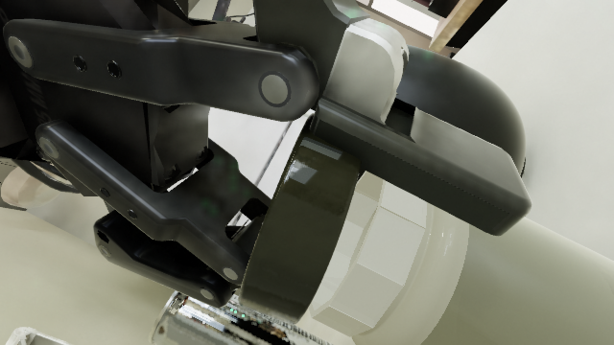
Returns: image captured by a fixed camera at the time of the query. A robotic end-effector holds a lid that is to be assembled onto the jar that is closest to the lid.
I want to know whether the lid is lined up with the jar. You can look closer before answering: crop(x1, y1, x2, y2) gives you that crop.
crop(200, 50, 480, 330)
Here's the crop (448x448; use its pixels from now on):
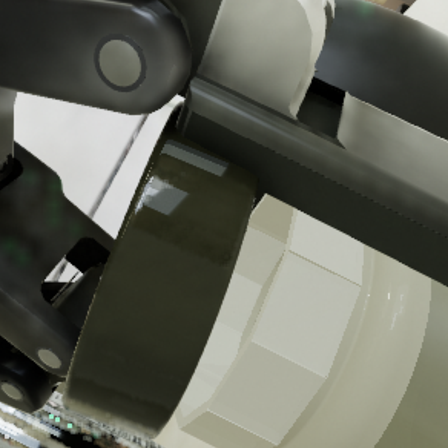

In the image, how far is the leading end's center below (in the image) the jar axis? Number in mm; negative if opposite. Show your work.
Leading end at (201, 274), jar at (231, 291)
Gap along the axis ≈ 5.1 mm
Pushed straight on, it lands at (232, 290)
Its miss has a component of 1.3 px toward the top of the picture
Scale that way ≈ 6.95 px/mm
Offset = 1.3 / 6.95 = 0.2 mm
=> -0.2

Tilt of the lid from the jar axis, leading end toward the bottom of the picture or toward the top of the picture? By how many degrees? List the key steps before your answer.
Leading end at (201, 274)
10 mm back along its center line: (136, 250)
If it were straight, that would be at (139, 243)
The difference has a component of 6.9 px toward the bottom of the picture
At about 6.96 px/mm, that's 6.9 / 6.96 = 1.0 mm
Its tail end leans asin(1.0 / 10) = 6° that way, so its leading end points toward the top of the picture
=> up, 6°
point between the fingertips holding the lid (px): (390, 343)
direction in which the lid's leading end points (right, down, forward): [0.94, 0.35, 0.01]
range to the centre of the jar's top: 6.6 cm
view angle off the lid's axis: 83°
